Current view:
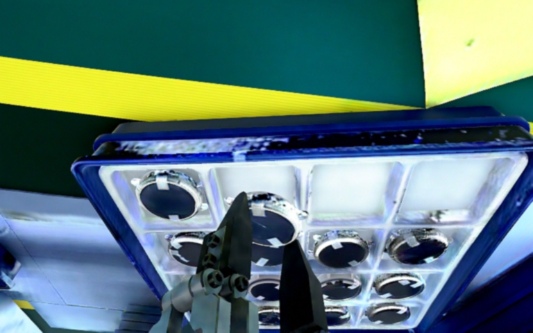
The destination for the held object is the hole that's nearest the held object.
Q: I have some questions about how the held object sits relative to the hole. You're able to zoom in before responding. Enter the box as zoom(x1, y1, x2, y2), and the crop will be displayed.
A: zoom(160, 90, 360, 290)
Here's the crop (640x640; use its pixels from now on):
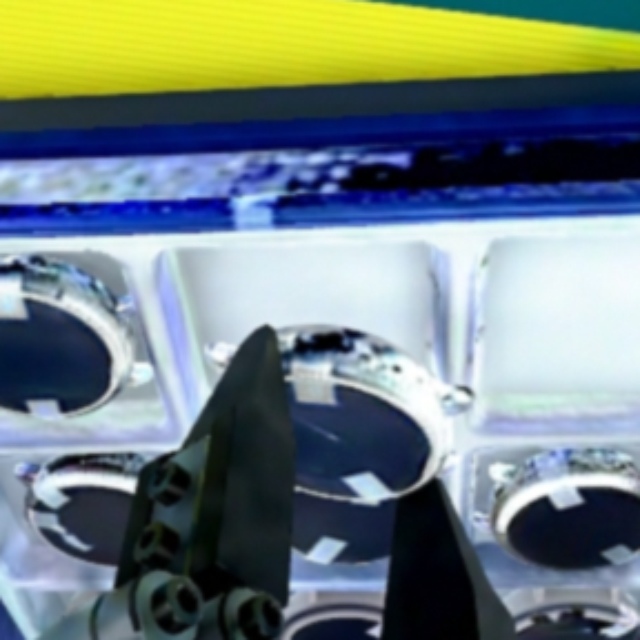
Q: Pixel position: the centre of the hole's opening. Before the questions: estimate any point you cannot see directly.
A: (307, 347)
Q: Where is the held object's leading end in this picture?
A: (340, 389)
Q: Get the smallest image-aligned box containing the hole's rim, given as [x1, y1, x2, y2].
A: [146, 239, 445, 434]
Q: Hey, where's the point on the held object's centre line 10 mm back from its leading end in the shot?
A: (330, 432)
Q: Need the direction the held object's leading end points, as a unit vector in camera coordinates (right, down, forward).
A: [0.19, -0.69, 0.69]
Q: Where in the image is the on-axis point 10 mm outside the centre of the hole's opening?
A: (304, 383)
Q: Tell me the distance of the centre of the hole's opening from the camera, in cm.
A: 20.0 cm
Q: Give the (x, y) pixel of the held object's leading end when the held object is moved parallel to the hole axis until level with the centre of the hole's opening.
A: (344, 325)
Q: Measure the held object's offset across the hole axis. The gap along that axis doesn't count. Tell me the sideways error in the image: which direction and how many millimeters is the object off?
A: Right, 7 mm
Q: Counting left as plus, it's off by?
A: -7 mm
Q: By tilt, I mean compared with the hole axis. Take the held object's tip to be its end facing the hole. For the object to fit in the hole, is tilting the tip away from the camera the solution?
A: Yes
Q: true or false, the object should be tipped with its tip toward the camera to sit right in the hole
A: false
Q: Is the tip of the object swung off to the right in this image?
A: Yes.
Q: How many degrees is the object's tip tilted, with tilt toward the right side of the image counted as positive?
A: 8°
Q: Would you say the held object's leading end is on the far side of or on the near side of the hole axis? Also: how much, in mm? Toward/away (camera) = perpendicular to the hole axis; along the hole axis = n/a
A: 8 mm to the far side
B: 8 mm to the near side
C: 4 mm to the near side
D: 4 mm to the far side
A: B
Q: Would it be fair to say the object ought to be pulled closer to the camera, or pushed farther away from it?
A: pushed
